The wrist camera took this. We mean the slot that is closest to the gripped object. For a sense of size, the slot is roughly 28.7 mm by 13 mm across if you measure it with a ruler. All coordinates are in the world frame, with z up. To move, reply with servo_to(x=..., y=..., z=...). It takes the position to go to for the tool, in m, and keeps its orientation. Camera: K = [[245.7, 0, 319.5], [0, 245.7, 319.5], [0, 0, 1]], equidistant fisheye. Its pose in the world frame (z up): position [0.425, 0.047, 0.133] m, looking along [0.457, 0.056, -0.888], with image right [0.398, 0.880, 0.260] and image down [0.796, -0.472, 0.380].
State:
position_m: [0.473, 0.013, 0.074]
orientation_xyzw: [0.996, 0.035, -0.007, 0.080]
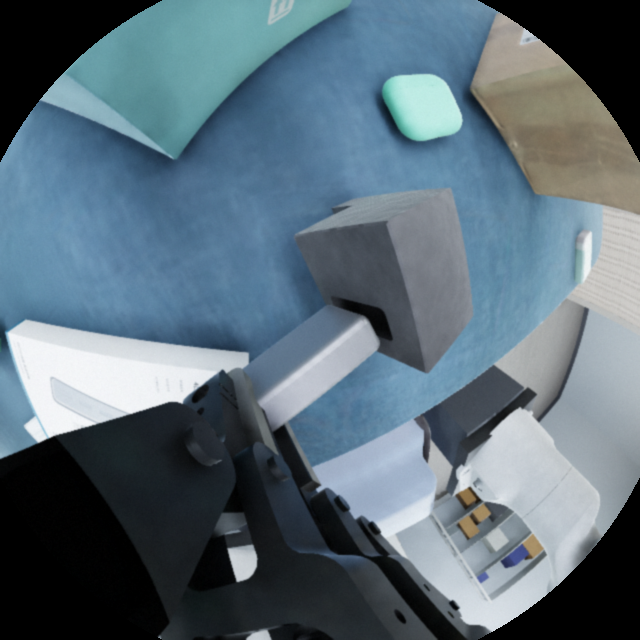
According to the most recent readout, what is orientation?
[0.996, 0.035, -0.007, 0.080]
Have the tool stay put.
servo_to(x=0.473, y=0.013, z=0.074)
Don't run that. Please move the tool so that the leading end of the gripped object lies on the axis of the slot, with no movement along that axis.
servo_to(x=0.473, y=0.013, z=0.074)
